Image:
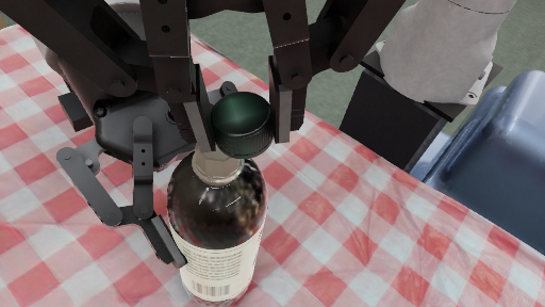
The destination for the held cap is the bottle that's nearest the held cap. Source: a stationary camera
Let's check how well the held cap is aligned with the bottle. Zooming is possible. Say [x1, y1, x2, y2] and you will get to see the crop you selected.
[190, 50, 360, 220]
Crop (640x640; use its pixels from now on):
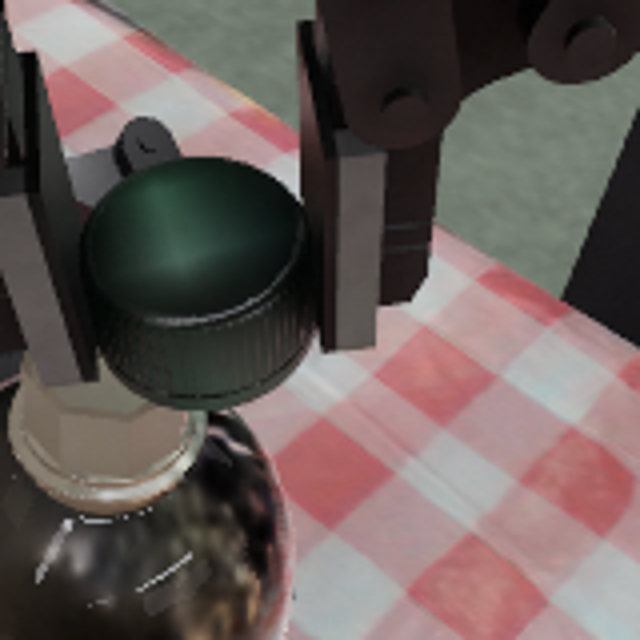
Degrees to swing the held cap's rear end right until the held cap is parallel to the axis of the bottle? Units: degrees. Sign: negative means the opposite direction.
8.7
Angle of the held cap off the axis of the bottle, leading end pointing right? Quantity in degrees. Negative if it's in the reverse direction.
8.7
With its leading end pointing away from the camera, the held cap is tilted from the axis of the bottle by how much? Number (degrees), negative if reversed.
4.4
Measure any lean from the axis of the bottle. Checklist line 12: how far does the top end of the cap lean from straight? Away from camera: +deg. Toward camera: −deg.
-4.4°
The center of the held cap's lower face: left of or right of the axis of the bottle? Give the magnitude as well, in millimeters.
Right, 12.9 mm
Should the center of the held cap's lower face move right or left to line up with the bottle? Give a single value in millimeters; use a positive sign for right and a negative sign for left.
-12.9
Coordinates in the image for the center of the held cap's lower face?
x=206, y=321
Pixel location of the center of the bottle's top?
x=109, y=353
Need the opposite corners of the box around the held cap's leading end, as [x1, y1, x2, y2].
[97, 237, 316, 413]
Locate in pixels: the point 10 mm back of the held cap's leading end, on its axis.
x=200, y=273
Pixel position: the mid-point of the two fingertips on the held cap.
x=199, y=281
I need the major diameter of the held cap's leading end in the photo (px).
220 px
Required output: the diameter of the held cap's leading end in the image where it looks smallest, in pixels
175 px
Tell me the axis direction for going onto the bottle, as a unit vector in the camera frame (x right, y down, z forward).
[-0.13, 0.62, 0.77]
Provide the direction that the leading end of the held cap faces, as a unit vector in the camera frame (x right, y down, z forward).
[0.02, 0.56, 0.83]
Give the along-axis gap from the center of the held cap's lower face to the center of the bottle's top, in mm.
8.3 mm
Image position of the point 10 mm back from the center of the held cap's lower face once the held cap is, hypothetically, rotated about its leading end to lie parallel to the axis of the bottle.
x=211, y=269
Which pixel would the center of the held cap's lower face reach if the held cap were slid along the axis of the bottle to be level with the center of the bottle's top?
x=202, y=360
